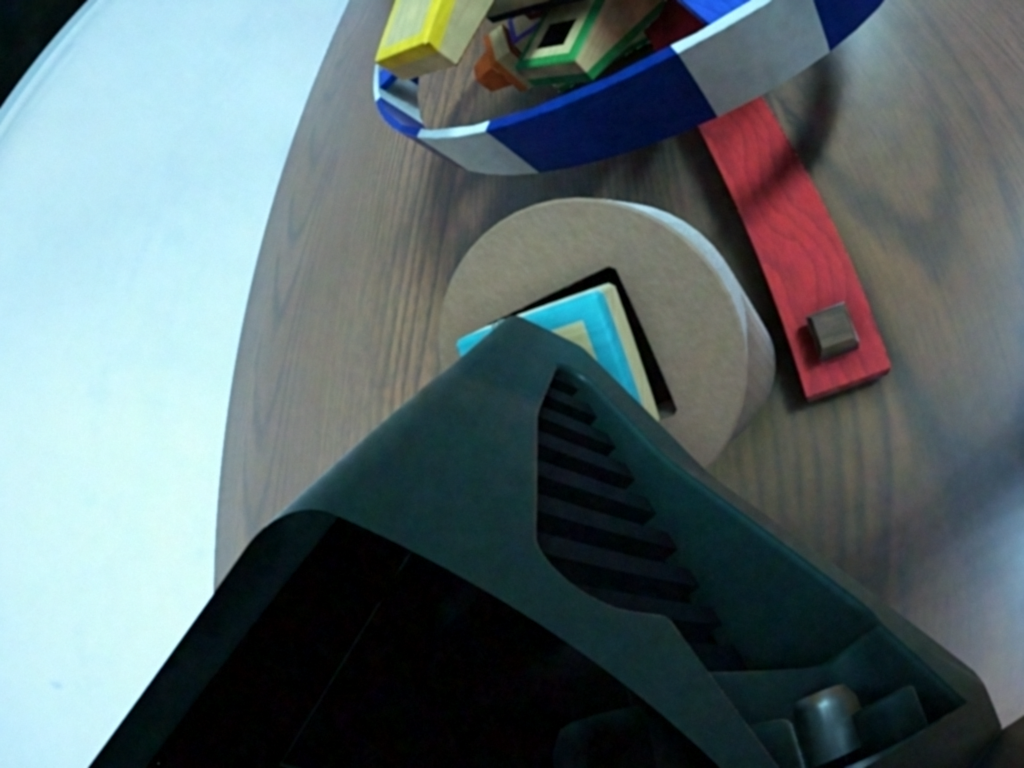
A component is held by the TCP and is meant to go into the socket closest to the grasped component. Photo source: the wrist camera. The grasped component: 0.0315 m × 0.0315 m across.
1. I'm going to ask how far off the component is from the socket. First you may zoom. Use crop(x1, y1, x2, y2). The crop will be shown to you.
crop(370, 190, 700, 520)
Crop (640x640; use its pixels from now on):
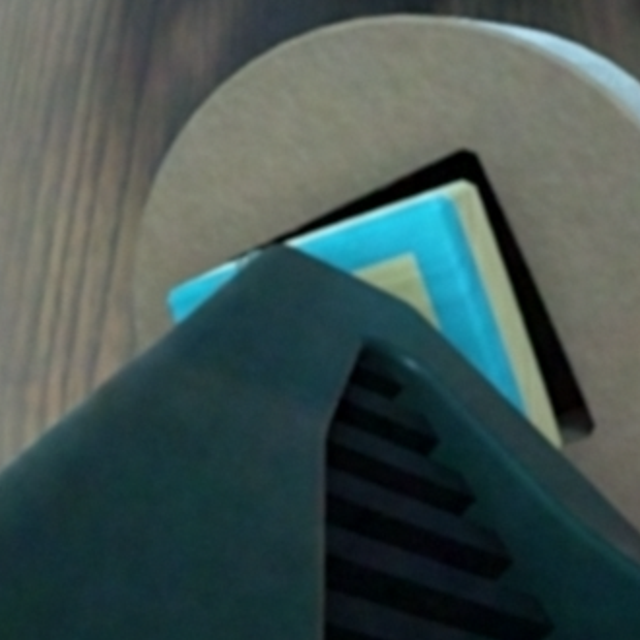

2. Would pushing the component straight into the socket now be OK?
No. Twist the component 5.5 degrees anticlockwise, as seen from its tail end. Then guide it straight in.

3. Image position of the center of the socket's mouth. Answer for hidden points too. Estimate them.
(402, 344)

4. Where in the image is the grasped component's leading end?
(392, 352)

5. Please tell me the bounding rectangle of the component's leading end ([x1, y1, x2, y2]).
[226, 175, 565, 503]

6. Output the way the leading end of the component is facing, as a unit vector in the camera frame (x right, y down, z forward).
[0.40, -0.31, 0.86]

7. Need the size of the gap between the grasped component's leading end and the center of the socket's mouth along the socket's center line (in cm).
0.36

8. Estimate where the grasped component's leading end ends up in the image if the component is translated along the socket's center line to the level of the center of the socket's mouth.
(402, 343)
